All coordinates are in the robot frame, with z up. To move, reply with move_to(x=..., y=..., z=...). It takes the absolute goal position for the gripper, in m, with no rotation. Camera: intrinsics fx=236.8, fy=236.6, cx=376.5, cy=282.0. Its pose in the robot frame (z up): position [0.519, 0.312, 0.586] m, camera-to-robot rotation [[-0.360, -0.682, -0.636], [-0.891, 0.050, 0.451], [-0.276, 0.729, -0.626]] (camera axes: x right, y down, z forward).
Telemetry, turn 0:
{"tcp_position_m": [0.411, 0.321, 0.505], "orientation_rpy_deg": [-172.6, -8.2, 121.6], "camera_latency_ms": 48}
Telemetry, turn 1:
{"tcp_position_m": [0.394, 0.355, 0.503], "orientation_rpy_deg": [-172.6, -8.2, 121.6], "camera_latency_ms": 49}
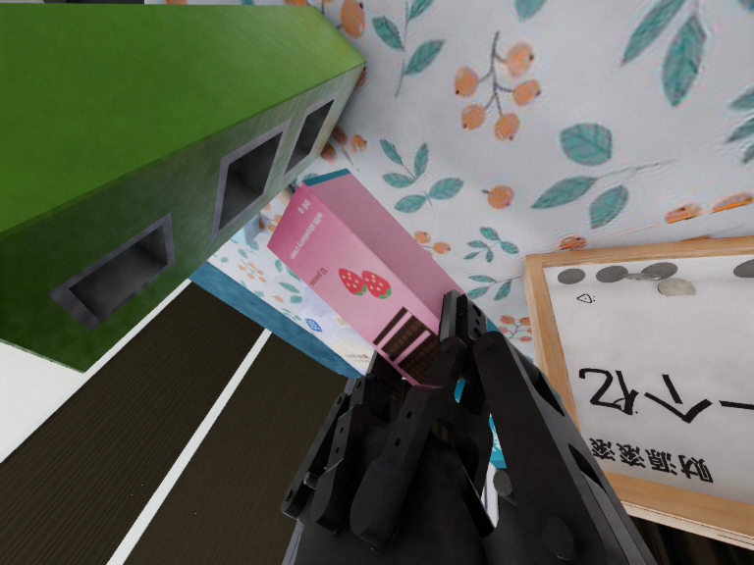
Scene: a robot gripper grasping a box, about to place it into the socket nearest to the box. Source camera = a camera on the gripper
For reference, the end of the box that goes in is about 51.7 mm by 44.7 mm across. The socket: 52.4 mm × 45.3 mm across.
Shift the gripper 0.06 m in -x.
move_to(x=0.334, y=0.355, z=0.503)
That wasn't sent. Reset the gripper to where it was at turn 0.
move_to(x=0.411, y=0.321, z=0.505)
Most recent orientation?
[-172.6, -8.2, 121.6]
